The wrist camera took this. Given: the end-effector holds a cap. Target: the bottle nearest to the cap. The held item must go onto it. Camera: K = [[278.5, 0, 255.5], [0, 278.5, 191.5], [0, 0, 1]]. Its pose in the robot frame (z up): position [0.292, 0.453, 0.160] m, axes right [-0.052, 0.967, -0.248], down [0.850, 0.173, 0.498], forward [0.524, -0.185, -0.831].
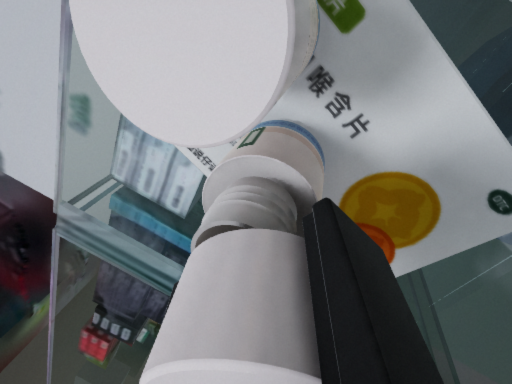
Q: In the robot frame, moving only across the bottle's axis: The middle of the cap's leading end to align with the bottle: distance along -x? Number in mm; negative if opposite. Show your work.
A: Move right ≈ -9.0 mm, along [0.20, 0.98, 0.00]
Move to the far side ≈ -0.5 mm, along [0.98, -0.20, 0.00]
x: -9.0 × 0.2 + -0.5 × 0.98 = -2.3 mm
Answer: 2.3

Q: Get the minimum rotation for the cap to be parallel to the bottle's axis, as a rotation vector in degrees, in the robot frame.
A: [8, -6, 0]

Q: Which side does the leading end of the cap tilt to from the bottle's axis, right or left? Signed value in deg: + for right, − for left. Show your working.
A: Leading end at (264, 285)
20 mm back along its center line: (254, 375)
If it were straight, that would be at (241, 367)
The difference has a component of 15.7 px right
At about 5.27 px/mm, that's 15.7 / 5.27 = 3.0 mm
Its rear end leans asin(3.0 / 20) = 9° that way, so its leading end points left
Answer: -9

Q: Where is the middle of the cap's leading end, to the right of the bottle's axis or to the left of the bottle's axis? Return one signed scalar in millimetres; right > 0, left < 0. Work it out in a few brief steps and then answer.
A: Leading end at (264, 285), bottle at (236, 261)
Gap along the axis ≈ 3.8 mm
Pushed straight on, it lands at (267, 274)
Its miss has a component of 34.3 px right
Scale that way ≈ 3.82 px/mm
Offset = 34.3 / 3.82 = 9.0 mm
Answer: 9.0

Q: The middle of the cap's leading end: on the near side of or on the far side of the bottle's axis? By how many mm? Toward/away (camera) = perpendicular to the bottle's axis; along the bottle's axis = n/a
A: 0.5 mm to the far side

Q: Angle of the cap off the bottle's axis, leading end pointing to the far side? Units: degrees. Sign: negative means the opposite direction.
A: -4

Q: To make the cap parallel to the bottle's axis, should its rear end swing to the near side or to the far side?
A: Near side

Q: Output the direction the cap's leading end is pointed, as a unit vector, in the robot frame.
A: [-0.10, -0.13, -0.99]
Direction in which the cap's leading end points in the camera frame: [0.12, -0.60, 0.79]
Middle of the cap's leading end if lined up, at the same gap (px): (231, 271)
